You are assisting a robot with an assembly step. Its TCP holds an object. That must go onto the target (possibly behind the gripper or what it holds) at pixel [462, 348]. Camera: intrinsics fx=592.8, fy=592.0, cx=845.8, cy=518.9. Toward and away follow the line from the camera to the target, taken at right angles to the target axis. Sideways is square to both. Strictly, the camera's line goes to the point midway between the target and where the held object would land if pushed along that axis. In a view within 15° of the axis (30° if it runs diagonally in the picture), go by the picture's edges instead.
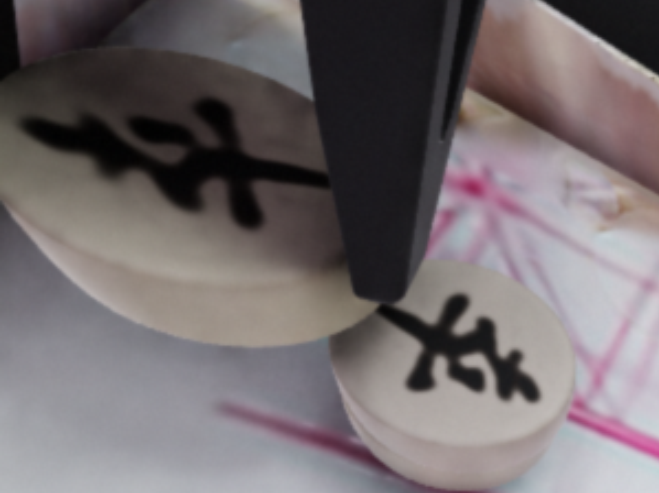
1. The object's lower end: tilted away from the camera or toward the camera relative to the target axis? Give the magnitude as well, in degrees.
4 degrees toward
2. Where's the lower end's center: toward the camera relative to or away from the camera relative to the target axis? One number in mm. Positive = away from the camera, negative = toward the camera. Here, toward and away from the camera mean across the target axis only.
12
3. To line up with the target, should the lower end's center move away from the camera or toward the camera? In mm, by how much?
12 mm toward
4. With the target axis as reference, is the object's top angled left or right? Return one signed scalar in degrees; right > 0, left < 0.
2
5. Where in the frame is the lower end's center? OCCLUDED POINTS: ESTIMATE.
(242, 242)
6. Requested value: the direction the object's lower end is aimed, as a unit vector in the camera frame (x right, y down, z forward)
[-0.48, 0.34, 0.81]
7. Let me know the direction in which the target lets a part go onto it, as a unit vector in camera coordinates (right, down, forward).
[-0.49, 0.26, 0.83]
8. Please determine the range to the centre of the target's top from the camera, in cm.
9.1 cm
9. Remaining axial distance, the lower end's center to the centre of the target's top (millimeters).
5 mm
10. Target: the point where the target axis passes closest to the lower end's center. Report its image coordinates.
(460, 328)
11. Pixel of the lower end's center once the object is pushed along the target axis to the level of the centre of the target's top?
(258, 270)
